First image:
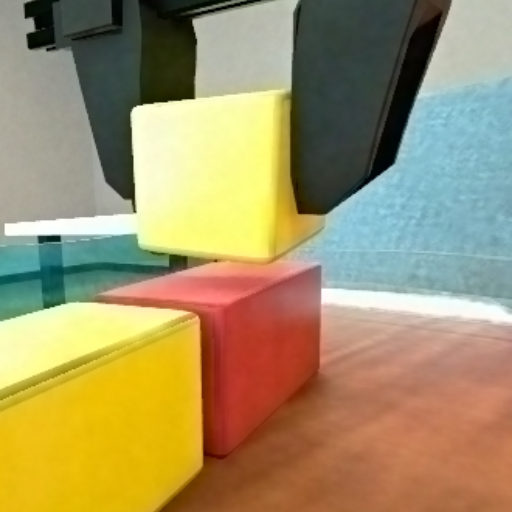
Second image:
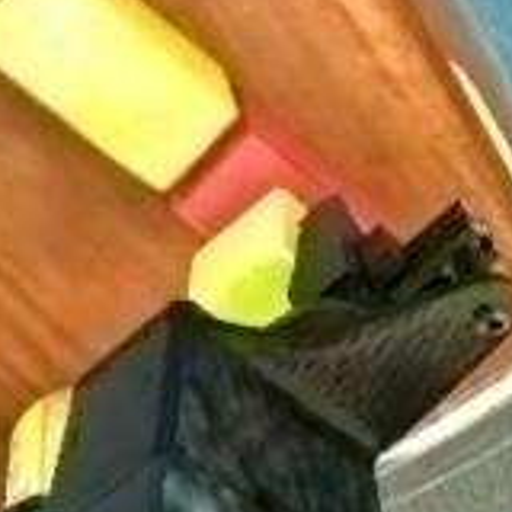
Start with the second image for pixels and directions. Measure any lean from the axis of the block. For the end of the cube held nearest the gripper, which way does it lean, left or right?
left
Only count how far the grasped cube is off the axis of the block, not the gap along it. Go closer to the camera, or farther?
Farther.
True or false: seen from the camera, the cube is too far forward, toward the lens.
True
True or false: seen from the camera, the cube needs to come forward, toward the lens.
False
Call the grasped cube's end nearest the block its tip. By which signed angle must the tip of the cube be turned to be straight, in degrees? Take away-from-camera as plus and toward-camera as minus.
-5°
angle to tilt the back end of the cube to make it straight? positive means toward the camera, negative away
-5°
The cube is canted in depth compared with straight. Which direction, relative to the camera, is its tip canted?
Away from the camera
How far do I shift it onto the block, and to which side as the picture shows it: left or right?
7 mm to the right
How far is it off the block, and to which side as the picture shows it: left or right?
7 mm to the left
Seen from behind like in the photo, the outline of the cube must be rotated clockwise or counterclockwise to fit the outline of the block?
counterclockwise
